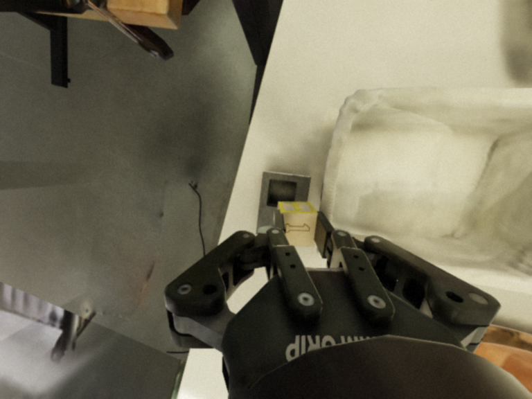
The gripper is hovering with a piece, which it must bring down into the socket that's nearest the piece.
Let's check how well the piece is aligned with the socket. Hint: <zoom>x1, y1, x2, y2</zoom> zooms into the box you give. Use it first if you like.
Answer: <zoom>240, 160, 350, 270</zoom>
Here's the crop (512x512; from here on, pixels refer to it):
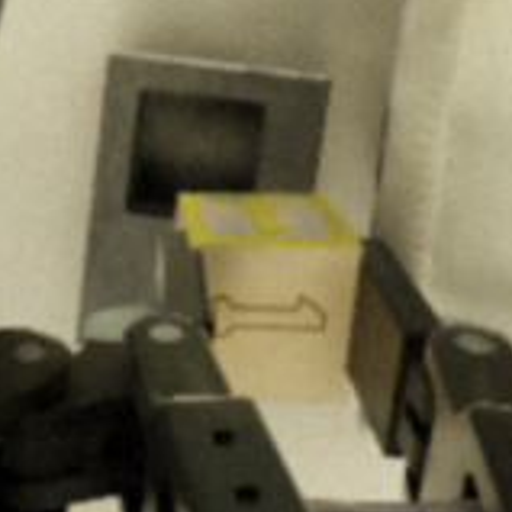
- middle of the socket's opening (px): (193, 159)
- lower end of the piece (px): (247, 262)
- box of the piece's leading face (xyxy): [171, 190, 326, 331]
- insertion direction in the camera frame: [0.16, -0.15, 0.98]
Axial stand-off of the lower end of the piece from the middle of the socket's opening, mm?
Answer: Hard to tell when looking along the axis: roughly 34 to 58 mm. A side view would help.
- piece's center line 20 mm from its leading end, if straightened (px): (244, 288)
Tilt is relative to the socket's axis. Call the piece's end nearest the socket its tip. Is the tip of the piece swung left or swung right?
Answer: It's swung left.
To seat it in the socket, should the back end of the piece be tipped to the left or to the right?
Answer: left
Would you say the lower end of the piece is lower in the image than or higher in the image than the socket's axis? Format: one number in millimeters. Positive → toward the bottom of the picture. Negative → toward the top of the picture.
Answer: +16
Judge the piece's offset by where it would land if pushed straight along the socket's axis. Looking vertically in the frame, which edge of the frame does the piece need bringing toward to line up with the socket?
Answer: The top edge
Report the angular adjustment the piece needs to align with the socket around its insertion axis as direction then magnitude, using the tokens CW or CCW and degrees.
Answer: CW 5
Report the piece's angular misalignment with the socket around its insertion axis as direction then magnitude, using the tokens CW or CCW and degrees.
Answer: CCW 5
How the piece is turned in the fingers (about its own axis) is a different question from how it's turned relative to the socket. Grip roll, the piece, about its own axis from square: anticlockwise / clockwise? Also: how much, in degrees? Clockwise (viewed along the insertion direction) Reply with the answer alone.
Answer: 1° anticlockwise
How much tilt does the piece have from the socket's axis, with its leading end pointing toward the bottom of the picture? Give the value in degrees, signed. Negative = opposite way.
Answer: -8
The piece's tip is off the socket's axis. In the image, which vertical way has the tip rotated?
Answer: Up
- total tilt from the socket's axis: 12°
